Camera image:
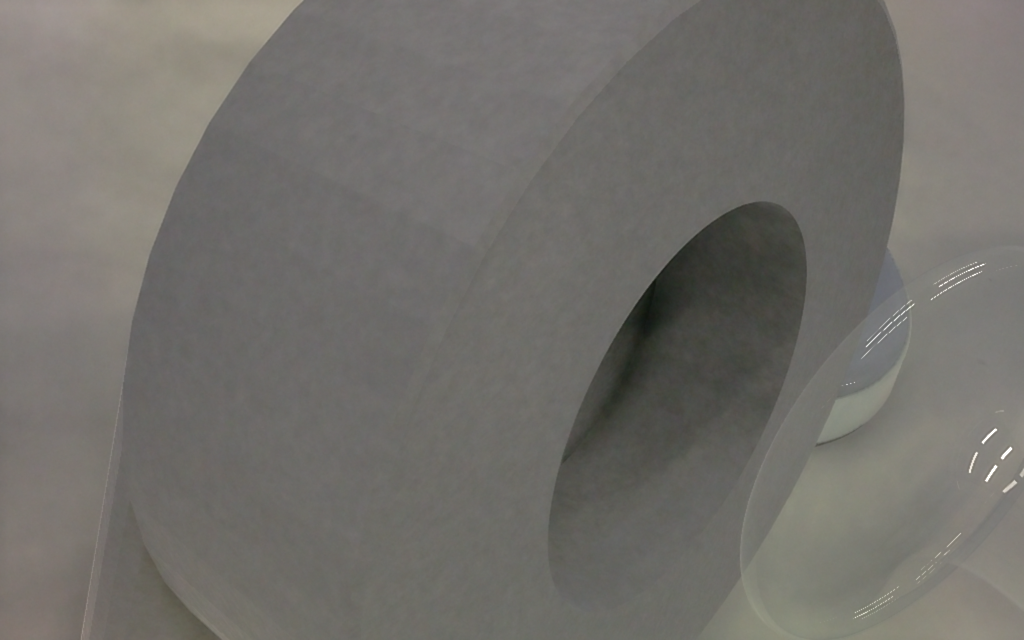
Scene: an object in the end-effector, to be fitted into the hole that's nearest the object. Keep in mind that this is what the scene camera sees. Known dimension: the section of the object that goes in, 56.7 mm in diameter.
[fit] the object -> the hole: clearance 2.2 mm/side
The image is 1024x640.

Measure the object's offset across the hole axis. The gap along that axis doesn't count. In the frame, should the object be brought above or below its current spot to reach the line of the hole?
Below
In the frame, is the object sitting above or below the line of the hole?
Above
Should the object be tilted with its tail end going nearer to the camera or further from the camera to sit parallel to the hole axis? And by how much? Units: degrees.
Further, 14°
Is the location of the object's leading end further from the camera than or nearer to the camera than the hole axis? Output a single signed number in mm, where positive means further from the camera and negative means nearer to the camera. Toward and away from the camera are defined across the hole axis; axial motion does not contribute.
+2.7
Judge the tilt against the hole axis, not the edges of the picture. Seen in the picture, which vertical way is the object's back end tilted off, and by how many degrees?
Down, 9°
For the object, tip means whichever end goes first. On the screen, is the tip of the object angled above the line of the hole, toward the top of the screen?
Yes
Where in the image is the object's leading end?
[904, 445]
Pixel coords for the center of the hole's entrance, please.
[691, 413]
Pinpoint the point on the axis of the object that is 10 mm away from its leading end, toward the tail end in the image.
[970, 490]
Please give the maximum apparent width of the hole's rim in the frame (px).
451 px
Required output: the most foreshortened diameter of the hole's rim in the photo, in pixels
177 px
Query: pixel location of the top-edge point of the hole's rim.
[790, 213]
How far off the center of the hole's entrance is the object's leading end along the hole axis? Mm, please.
26.2 mm
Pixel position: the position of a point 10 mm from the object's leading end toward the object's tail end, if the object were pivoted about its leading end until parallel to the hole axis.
[982, 481]
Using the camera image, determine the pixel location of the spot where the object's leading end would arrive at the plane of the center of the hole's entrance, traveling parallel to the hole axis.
[725, 361]
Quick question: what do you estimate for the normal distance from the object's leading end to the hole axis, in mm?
9.0 mm
